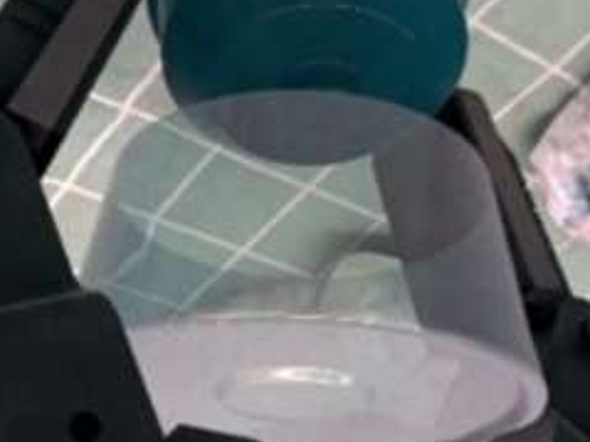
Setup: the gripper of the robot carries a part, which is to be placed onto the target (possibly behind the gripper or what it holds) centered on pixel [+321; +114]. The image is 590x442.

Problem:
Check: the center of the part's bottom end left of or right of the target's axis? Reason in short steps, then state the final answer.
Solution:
Leading end at (301, 200), target at (321, 114)
Gap along the axis ≈ 9.7 mm
Pushed straight on, it lands at (297, 145)
Its miss has a component of 26.1 px left
Scale that way ≈ 7.54 px/mm
Offset = 26.1 / 7.54 = 3.5 mm
Final answer: left
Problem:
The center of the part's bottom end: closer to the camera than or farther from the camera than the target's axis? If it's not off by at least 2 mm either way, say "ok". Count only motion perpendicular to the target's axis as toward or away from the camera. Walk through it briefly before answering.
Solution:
Leading end at (301, 200), target at (321, 114)
Gap along the axis ≈ 9.7 mm
Pushed straight on, it lands at (297, 145)
Its miss has a component of 28.5 px farther from the camera
Scale that way ≈ 5.29 px/mm
Offset = 28.5 / 5.29 = 5.4 mm
Final answer: farther
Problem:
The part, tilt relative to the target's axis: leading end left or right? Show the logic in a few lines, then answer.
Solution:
Leading end at (301, 200)
20 mm back along its center line: (296, 354)
If it were straight, that would be at (311, 338)
The difference has a component of 17.1 px left
At about 8.9 px/mm, that's 17.1 / 8.9 = 1.9 mm
Its tail end leans asin(1.9 / 20) = 5° that way, so its leading end points right
Final answer: right
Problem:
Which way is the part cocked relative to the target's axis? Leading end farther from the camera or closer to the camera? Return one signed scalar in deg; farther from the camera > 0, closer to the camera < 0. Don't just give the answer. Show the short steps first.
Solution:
If it were straight, the part would be seen about 50° from end-on
It's seen about 61° from end-on
Its tail end leans 61 - 50 = 11° farther from the camera, so its leading end points closer to the camera
Final answer: -11
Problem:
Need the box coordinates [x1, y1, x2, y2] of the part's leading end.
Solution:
[111, 89, 493, 278]
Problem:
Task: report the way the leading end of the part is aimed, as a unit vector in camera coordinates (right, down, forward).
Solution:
[0.02, -0.82, 0.58]
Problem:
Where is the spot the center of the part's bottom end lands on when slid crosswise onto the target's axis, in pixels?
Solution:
(326, 169)
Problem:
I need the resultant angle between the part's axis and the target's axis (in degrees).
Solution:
12°
